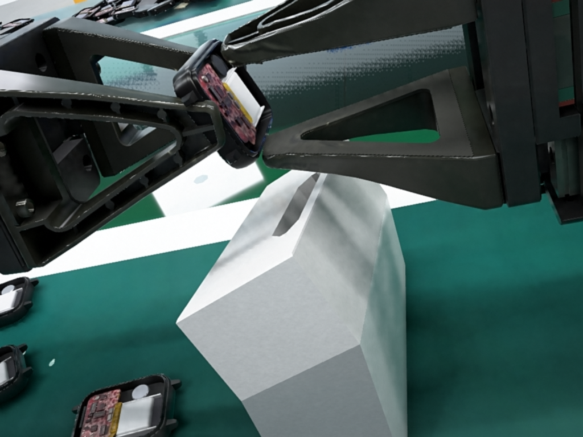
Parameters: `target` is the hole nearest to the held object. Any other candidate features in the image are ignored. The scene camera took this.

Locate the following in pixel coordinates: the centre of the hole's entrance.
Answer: (298, 202)
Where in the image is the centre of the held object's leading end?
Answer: (258, 145)
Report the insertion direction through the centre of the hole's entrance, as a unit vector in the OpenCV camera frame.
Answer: [0.59, 0.78, 0.22]
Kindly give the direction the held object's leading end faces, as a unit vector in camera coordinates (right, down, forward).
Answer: [0.56, 0.74, 0.37]
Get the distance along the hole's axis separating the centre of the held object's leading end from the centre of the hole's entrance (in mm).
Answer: 25 mm
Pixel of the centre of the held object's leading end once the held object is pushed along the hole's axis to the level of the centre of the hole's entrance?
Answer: (300, 202)
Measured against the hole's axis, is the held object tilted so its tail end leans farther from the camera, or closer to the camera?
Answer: Closer
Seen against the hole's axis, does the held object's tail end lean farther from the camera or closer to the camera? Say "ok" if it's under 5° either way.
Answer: Closer
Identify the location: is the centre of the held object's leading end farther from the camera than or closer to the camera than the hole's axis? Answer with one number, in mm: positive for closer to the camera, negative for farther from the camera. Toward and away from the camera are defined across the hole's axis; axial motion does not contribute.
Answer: 3
